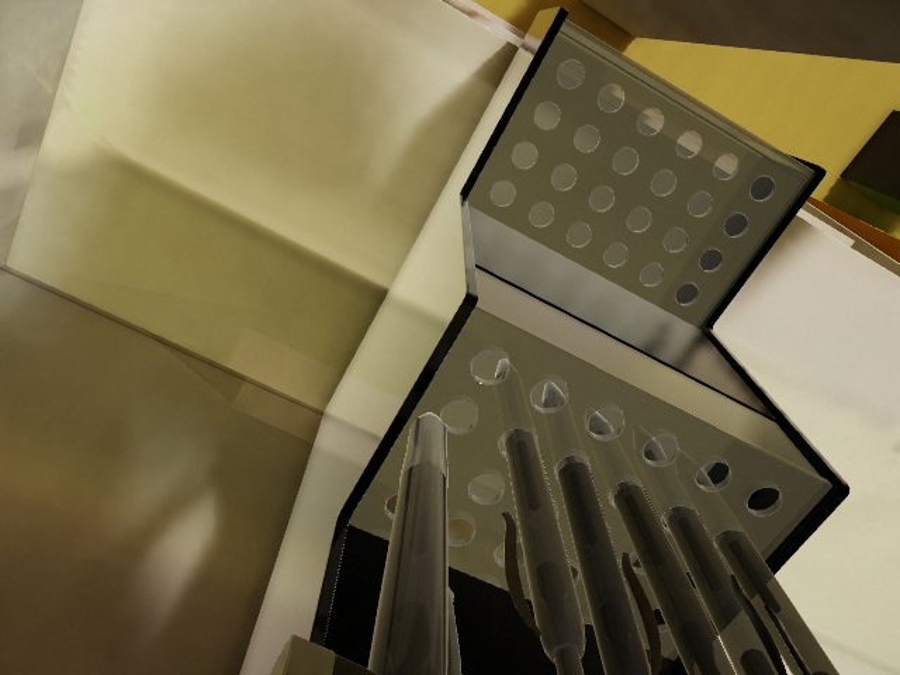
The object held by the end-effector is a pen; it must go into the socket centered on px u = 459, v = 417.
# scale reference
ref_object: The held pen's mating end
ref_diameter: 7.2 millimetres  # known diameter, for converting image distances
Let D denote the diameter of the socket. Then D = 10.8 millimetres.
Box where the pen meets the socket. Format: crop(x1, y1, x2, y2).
crop(340, 360, 490, 510)
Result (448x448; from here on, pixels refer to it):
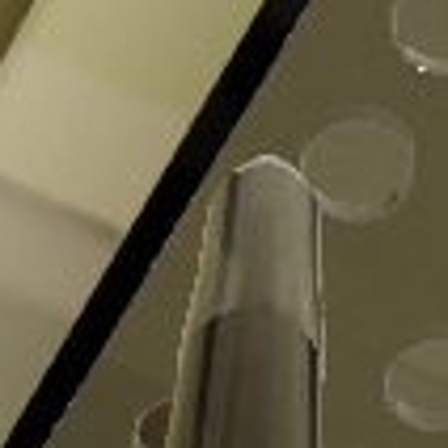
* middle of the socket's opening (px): [357, 171]
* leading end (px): [268, 170]
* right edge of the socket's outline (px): [411, 172]
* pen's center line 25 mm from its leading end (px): [261, 248]
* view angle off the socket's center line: 30.9 degrees
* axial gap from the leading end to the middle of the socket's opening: 4.0 mm
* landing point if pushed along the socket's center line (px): [269, 150]
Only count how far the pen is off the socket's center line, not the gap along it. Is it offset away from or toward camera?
Toward
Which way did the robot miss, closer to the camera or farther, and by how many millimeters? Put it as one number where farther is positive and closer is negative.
-2.2 mm
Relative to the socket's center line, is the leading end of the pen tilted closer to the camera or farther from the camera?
farther
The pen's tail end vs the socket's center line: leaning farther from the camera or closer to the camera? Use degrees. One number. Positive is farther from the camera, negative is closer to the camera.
-14.9
